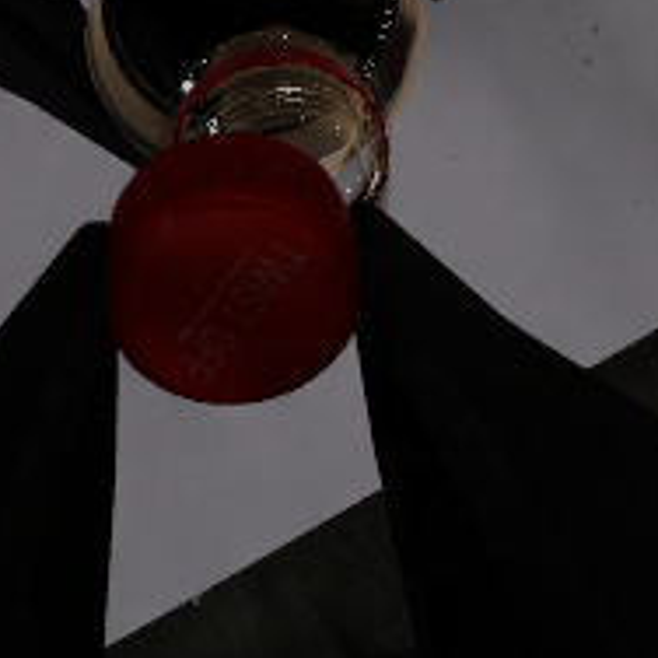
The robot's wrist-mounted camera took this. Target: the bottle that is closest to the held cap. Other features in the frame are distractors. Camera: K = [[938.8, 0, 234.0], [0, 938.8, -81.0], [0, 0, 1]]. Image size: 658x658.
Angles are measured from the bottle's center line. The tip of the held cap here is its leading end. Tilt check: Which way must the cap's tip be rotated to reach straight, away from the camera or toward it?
The tip must be rotated 2.3° away from the camera.
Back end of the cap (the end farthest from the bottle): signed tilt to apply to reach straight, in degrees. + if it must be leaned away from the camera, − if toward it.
-2.3°
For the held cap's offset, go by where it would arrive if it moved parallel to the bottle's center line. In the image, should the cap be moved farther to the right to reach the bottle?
Yes
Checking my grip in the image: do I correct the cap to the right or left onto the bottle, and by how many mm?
Right, 7.6 mm
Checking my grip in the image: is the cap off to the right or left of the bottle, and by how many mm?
Left, 7.6 mm
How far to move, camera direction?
2.2 mm toward the camera.
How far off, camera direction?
2.2 mm too far from the camera.
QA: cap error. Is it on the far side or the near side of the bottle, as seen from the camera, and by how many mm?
Far side, 2.2 mm
